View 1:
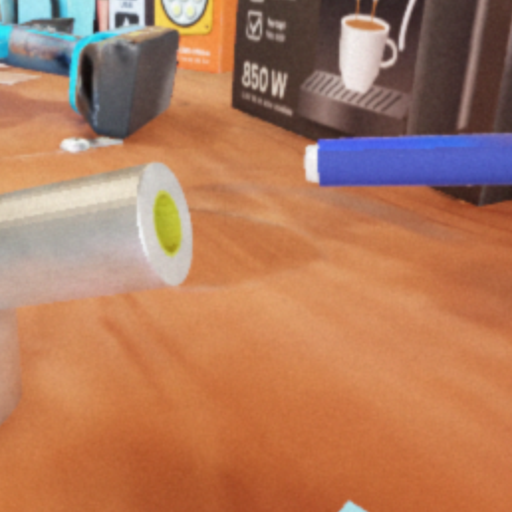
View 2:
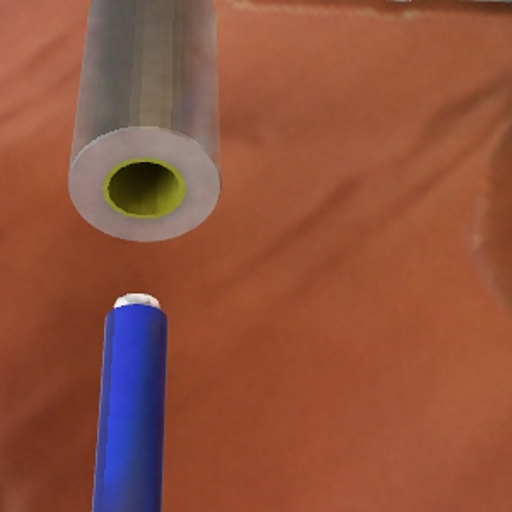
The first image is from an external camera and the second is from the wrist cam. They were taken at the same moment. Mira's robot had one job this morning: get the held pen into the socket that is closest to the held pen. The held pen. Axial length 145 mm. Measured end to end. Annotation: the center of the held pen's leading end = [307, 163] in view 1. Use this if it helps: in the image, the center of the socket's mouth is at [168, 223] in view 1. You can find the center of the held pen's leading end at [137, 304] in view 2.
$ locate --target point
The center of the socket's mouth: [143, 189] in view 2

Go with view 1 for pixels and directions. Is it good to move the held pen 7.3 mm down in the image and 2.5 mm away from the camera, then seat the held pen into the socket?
Not yet. Tilt the held pen's rear end 10° up in the image and 2° towards the camera, pivoting on its leading end. Then make that move, and slide it straight in.

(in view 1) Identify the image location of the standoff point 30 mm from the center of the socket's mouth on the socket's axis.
[300, 201]

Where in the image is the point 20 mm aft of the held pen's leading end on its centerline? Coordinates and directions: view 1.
[412, 161]

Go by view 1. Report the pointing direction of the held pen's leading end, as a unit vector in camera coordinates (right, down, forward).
[-0.95, 0.00, 0.31]

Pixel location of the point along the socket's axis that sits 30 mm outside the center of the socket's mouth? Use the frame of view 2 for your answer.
[138, 319]

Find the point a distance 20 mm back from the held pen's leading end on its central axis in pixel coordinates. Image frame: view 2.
[130, 428]

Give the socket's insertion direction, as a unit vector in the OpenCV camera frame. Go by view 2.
[0.07, -0.80, 0.59]

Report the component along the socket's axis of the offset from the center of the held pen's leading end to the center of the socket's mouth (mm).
33.2

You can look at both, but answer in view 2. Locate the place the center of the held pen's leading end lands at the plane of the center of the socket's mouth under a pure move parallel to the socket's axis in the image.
[144, 157]

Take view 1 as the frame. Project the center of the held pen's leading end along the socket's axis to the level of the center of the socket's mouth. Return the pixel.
[157, 191]
